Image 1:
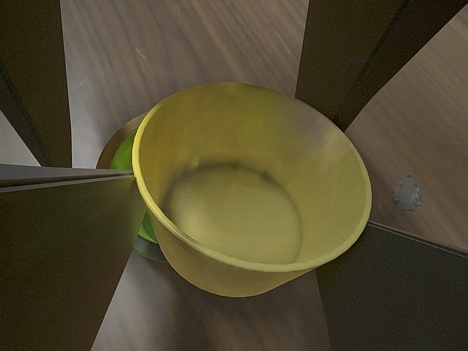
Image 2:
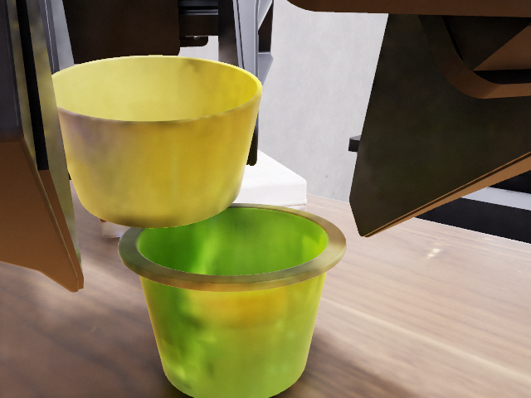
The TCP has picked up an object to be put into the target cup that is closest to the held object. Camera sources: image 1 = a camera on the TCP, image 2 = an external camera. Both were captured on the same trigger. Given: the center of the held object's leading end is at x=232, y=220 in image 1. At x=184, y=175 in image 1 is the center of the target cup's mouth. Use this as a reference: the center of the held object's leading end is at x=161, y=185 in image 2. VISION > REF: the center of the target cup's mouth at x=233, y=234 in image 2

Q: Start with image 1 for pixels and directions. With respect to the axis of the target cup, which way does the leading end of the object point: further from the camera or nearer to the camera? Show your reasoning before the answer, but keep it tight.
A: Leading end at x=232, y=220
20 mm back along its center line: x=249, y=177
If it were straight, that would be at x=245, y=195
The difference has a component of 19.5 px further from the camera
At about 3.95 px/mm, that's 19.5 / 3.95 = 4.9 mm
Its back end leans asin(4.9 / 20) = 14° that way, so its leading end points nearer to the camera
=> Nearer

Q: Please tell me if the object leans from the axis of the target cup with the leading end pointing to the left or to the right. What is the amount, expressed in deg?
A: 1° left

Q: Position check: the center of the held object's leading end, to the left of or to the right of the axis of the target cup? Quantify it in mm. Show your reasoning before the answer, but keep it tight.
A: Leading end at x=232, y=220, target cup at x=184, y=175
Gap along the axis ≈ 9.8 mm
Pushed straight in, it lands at x=227, y=229
Its miss has a component of 53.4 px to the right
Scale that way ≈ 3.12 px/mm
Offset = 53.4 / 3.12 = 17.1 mm
=> 17.1 mm right

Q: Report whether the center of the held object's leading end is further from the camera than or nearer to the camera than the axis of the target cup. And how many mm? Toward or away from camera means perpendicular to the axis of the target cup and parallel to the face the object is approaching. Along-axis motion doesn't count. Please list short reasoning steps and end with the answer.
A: Image 1: leading end at x=232, y=220, target cup at x=184, y=175
Image 2: leading end at x=161, y=185, target cup at x=233, y=234
Let g be the gap along the axis, d the offset away from image 1's camera, and s the offset to the right in image 1
s ≈ 17.1 mm
In image 1 it looks -12.5 mm out along the axis: 0.42 g + 0.89 d - 0.18 s = -12.5
In image 2 it looks 13.6 mm out along the axis: 0.94 g - 0.34 d - 0.05 s = 13.6
Solving: g = 9.9 mm, d = -15.2 mm
=> 15.2 mm nearer
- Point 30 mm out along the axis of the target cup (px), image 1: x=186, y=123
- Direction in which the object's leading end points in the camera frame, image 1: [-0.20, 0.62, 0.76]
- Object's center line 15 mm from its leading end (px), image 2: x=158, y=133
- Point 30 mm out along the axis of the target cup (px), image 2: x=232, y=114
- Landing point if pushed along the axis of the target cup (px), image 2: x=163, y=219

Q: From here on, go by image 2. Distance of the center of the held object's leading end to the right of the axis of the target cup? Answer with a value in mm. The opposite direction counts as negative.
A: -18.1
